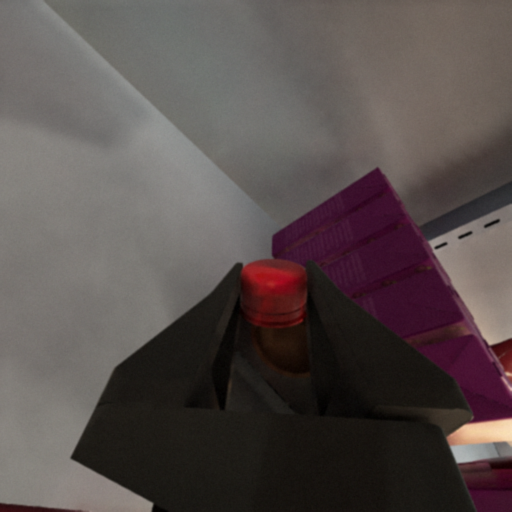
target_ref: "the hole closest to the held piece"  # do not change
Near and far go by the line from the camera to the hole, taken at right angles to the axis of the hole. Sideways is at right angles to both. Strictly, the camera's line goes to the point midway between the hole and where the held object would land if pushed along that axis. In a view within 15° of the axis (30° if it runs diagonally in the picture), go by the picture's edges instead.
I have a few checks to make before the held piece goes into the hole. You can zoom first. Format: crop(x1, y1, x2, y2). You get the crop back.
crop(160, 230, 360, 430)
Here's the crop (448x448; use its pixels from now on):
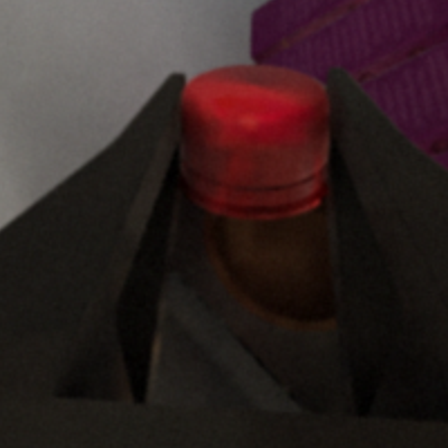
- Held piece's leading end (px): [253, 177]
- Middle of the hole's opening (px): [295, 236]
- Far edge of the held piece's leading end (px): [281, 145]
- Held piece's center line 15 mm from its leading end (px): [254, 112]
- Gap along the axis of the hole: 17 mm
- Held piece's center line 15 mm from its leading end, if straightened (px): [271, 133]
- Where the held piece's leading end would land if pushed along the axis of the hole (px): [236, 219]
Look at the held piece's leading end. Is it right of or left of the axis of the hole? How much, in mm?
14 mm left
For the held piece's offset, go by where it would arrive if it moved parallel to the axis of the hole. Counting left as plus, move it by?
-14 mm
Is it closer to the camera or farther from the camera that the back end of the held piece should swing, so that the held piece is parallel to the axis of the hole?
Closer
